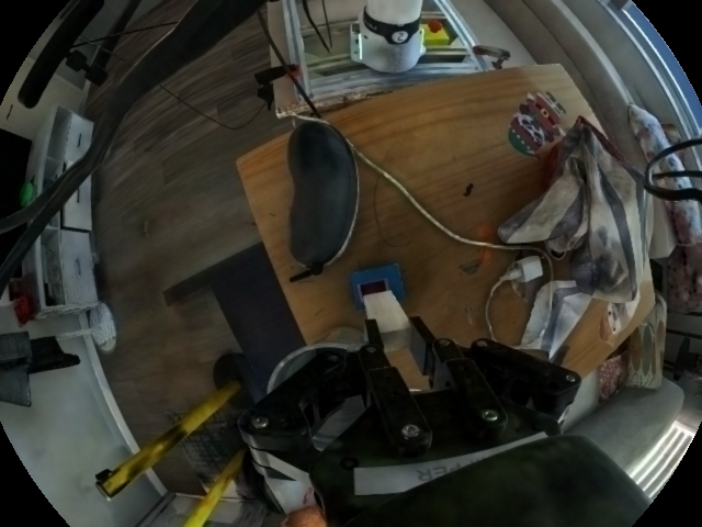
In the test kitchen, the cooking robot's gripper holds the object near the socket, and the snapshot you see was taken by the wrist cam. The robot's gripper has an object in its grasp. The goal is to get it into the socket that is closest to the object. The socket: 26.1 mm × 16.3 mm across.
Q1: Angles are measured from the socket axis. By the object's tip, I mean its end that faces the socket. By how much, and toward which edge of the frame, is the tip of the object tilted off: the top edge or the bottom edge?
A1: 13° toward the top edge
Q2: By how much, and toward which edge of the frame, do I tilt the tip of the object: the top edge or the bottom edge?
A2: 13° toward the bottom edge
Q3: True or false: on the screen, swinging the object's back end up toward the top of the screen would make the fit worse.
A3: False
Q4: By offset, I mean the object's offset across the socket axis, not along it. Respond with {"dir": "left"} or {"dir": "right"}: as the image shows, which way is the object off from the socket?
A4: {"dir": "right"}
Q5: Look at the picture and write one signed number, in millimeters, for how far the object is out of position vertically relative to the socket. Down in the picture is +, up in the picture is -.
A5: +7.2 mm
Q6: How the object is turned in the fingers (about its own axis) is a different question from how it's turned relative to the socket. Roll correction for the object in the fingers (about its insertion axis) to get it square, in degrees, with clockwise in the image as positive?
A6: 8°
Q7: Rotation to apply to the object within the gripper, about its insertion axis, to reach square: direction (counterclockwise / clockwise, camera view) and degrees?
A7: clockwise, 8°
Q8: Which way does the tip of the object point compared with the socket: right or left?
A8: Left
